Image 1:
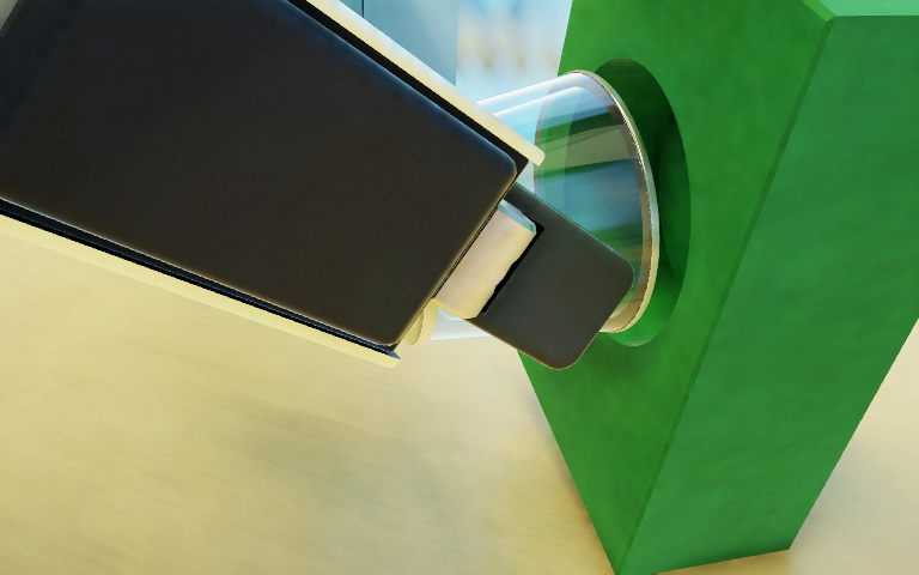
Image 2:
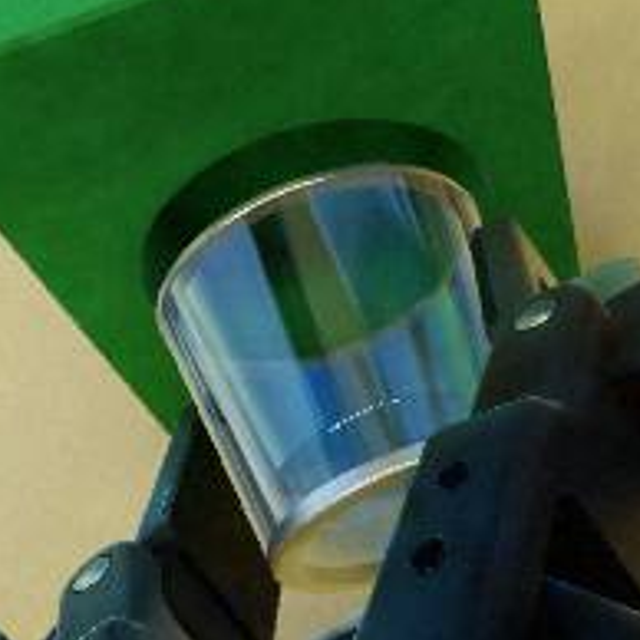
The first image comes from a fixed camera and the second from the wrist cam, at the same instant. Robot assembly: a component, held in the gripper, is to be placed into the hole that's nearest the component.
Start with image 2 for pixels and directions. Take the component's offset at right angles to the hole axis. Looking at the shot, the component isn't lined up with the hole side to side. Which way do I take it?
Right
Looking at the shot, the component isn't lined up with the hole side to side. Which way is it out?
Left
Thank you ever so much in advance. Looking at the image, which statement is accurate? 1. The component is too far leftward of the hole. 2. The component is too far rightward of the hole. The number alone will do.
1
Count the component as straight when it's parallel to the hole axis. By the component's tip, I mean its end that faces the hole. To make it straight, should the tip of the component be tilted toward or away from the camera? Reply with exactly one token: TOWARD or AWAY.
AWAY
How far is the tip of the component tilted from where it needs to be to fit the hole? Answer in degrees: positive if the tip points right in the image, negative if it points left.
-5°
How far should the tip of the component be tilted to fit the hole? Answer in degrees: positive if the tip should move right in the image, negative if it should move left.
+5°
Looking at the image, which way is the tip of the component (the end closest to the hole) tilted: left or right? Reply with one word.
left
